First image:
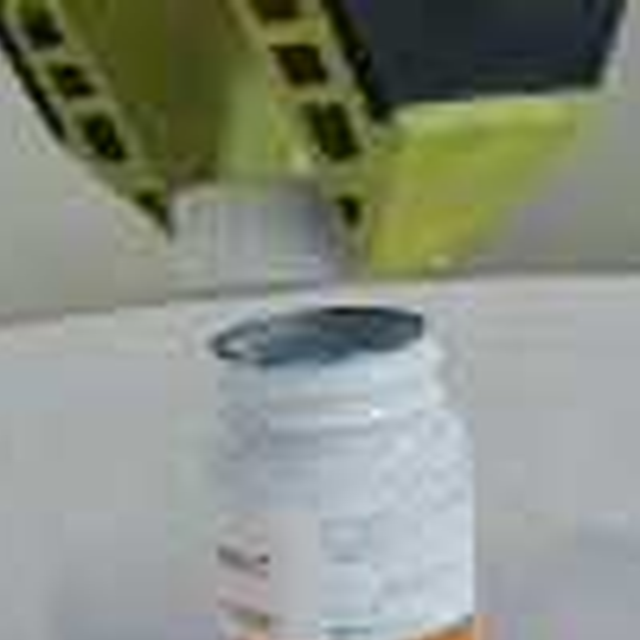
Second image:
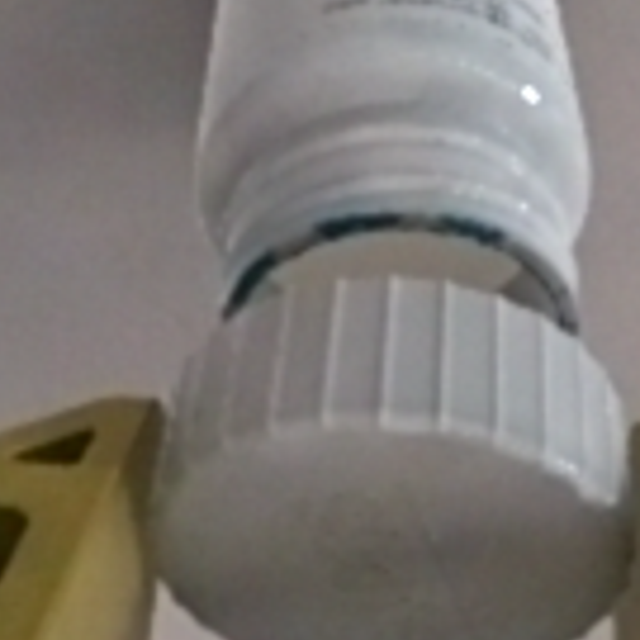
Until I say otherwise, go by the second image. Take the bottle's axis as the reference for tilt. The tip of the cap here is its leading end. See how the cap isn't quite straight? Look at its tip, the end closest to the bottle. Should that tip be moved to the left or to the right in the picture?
Left
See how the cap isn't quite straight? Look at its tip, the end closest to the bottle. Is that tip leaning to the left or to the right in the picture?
Right
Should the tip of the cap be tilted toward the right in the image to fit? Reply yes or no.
no
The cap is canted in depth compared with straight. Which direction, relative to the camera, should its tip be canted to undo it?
Toward the camera
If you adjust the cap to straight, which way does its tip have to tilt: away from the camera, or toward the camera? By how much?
Toward the camera, 4 degrees
